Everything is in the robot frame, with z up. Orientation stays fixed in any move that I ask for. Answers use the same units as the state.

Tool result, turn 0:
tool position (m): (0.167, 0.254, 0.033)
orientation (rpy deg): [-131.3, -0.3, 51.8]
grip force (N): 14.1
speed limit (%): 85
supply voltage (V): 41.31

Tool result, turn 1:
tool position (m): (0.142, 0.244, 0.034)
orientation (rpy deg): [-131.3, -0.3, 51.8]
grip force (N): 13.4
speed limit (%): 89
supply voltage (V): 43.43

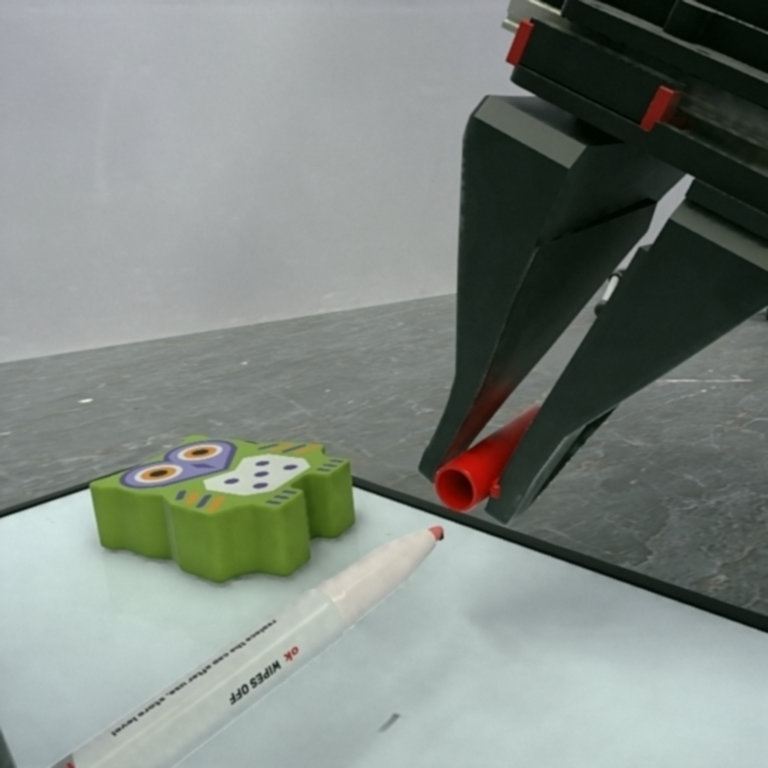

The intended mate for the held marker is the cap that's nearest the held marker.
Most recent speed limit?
89%
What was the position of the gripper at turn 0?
(0.167, 0.254, 0.033)
